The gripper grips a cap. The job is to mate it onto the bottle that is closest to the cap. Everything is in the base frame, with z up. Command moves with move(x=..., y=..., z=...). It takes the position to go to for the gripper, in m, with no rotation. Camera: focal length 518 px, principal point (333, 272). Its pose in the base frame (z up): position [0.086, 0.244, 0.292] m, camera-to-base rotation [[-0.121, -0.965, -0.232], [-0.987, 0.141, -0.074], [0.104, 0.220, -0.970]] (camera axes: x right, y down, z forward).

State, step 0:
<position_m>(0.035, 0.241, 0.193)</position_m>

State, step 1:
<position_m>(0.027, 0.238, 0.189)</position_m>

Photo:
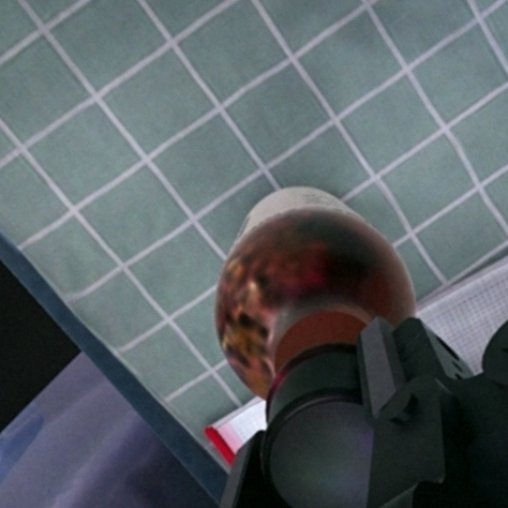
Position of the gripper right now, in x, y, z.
(0.027, 0.238, 0.189)
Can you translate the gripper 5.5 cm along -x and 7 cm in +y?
move(x=-0.028, y=0.308, z=0.189)
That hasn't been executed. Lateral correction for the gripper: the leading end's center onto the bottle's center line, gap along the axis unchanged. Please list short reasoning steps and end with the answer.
Now at (0.027, 0.238, 0.189)
Move by (0.008, 0.001, 0.000)
x: 0.027 + 0.008 = 0.035
y: 0.238 + 0.001 = 0.239
z: 0.189 + 0.000 = 0.189
Answer: move(x=0.035, y=0.239, z=0.189)
